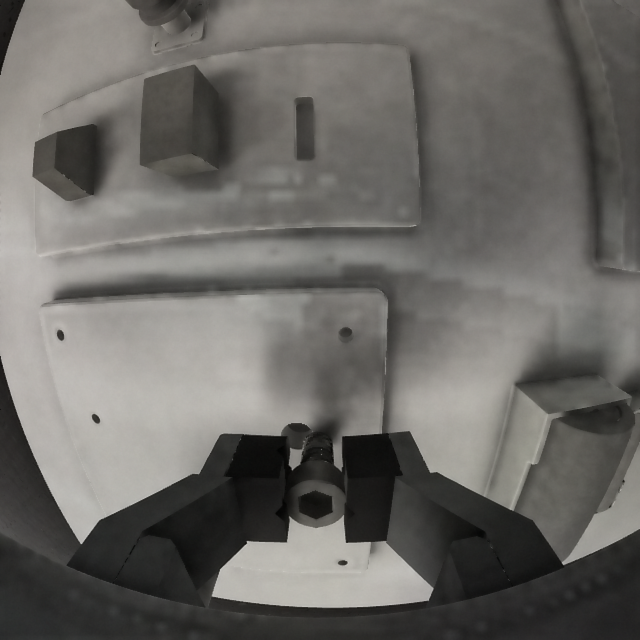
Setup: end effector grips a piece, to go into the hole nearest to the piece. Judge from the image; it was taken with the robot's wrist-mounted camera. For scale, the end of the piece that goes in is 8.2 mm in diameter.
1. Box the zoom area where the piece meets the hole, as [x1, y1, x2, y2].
[230, 400, 400, 570]
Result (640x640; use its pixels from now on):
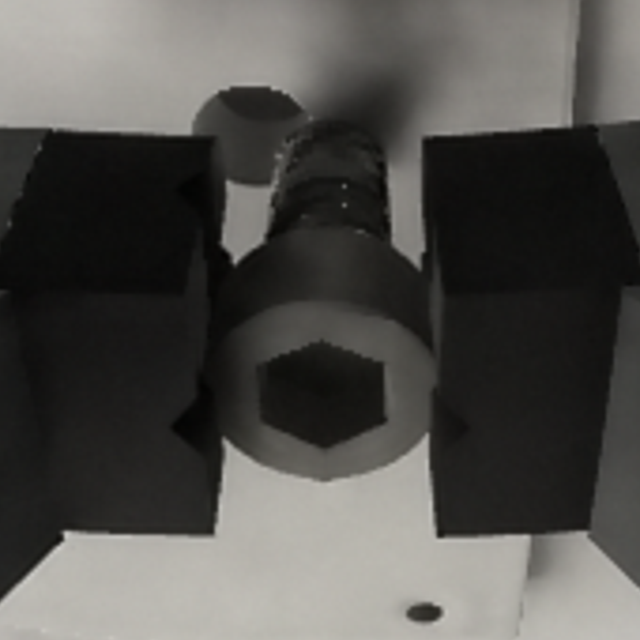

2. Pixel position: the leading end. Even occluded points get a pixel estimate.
(331,165)

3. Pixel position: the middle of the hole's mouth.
(254,138)

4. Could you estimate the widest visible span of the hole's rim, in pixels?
121 px

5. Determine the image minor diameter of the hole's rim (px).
98 px

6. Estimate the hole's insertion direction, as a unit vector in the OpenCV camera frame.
[0.04, -0.23, 0.97]

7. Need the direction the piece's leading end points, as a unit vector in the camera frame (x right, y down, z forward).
[0.01, -0.09, 1.00]

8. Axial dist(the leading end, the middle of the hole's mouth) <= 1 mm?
yes

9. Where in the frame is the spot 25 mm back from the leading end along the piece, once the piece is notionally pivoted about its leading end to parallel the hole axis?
(312,408)

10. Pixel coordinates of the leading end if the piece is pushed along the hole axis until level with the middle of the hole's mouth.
(331,159)

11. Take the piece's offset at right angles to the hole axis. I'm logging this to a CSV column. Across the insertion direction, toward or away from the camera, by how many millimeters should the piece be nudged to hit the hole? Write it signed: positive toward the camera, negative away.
1.1

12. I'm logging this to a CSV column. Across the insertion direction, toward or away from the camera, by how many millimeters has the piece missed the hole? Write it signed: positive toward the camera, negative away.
-1.1

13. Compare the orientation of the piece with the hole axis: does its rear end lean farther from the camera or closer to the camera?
closer

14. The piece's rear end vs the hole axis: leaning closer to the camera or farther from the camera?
closer
